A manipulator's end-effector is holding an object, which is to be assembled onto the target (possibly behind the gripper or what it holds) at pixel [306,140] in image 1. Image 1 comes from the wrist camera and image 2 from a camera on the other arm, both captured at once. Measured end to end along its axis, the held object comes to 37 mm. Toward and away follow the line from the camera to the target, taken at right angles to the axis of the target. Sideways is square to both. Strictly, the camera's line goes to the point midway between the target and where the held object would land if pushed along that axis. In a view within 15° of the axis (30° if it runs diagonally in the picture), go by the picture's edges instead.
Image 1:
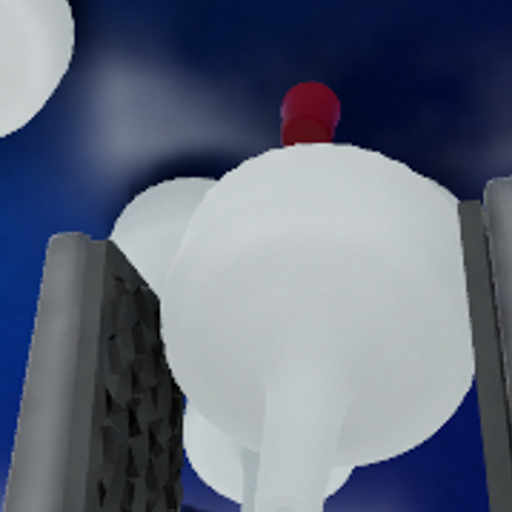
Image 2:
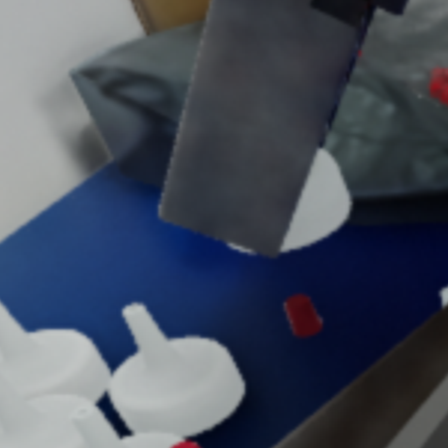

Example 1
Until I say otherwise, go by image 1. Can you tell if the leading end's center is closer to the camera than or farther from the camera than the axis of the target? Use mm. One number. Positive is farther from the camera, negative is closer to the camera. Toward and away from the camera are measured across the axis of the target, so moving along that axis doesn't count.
3.8

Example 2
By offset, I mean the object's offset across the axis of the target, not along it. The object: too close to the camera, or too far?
Too far

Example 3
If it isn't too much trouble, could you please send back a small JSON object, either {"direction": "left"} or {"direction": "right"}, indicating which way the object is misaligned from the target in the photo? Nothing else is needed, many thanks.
{"direction": "right"}

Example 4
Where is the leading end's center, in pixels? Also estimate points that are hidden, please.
(327, 276)

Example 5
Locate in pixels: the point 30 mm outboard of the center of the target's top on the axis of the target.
(287, 261)

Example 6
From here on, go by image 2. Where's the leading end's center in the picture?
(286, 216)

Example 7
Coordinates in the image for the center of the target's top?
(296, 300)

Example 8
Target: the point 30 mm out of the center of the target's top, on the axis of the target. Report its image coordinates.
(258, 211)

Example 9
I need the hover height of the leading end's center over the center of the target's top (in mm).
26.1

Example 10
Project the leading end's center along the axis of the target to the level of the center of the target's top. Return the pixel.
(317, 293)

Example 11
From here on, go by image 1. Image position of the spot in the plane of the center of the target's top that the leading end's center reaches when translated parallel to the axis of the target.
(337, 169)
